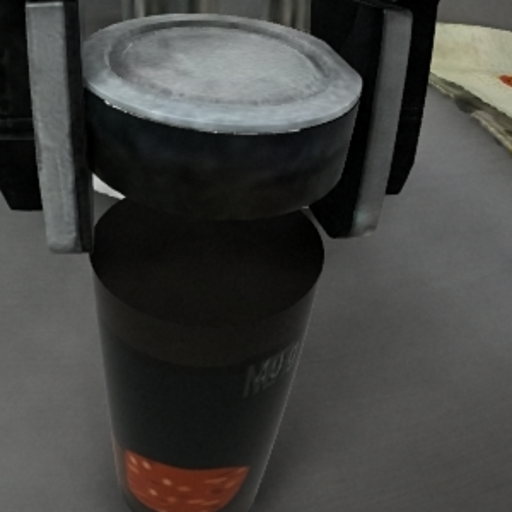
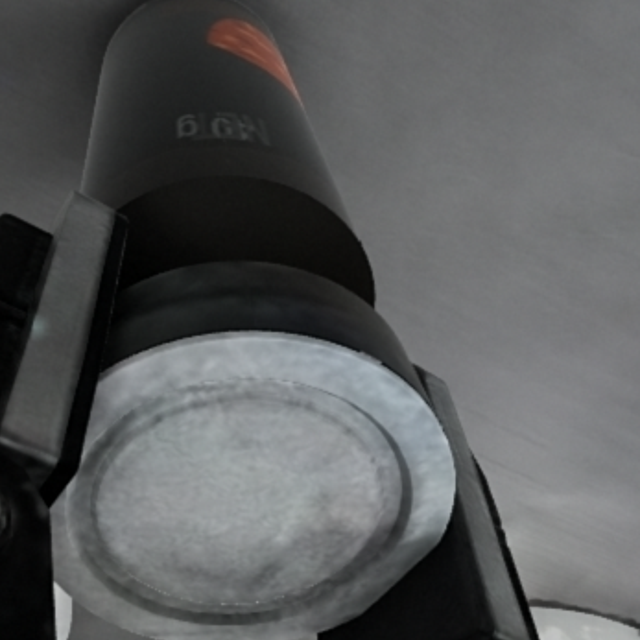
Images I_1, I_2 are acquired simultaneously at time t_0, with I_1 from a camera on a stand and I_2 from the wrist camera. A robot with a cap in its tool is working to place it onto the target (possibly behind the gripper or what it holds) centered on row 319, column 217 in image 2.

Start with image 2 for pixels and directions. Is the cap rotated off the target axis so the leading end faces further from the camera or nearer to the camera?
further
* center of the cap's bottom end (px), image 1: x=212, y=135
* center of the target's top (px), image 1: x=207, y=240
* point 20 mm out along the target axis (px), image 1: x=212, y=133
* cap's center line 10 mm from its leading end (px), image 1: x=218, y=74
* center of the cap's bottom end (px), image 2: x=227, y=427
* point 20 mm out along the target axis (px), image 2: x=229, y=429
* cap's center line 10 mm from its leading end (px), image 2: x=235, y=494
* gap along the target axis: 19.6 mm
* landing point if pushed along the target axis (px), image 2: x=216, y=320
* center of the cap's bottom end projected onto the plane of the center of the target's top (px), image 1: x=207, y=239
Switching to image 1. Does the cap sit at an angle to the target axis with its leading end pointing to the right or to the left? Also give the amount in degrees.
left, 3°
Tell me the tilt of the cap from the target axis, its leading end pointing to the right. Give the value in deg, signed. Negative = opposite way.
-3
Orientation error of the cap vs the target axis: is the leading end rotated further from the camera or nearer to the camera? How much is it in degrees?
further, 3°
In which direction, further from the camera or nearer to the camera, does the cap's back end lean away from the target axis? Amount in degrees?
nearer, 3°
